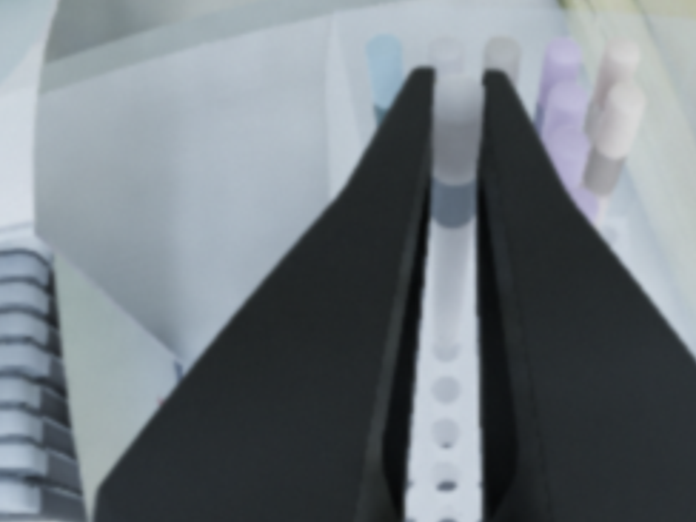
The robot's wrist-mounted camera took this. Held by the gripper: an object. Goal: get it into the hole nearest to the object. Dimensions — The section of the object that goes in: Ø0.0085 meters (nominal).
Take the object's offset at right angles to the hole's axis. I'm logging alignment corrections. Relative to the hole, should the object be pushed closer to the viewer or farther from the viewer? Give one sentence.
It should be pushed closer to the viewer.
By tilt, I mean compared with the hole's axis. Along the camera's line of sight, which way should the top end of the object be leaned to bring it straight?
Away from the camera
